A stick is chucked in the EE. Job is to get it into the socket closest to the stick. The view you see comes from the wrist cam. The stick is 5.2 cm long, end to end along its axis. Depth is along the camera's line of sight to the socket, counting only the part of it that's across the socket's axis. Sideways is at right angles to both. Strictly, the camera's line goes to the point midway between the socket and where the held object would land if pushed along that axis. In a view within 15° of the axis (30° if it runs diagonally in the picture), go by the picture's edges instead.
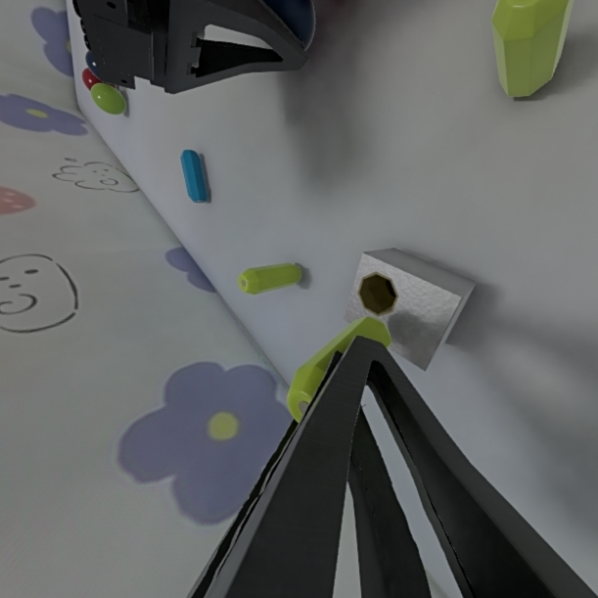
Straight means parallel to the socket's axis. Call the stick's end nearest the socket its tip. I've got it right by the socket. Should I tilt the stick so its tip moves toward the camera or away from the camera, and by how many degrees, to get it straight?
Tip toward the camera, 3°

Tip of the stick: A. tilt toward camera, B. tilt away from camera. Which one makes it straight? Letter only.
A

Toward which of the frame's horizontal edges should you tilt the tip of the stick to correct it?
Toward the bottom edge

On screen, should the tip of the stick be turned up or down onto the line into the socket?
down
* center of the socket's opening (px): (376, 294)
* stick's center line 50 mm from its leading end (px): (309, 405)
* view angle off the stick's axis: 35°
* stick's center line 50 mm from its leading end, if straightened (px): (293, 388)
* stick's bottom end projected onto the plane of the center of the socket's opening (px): (390, 320)
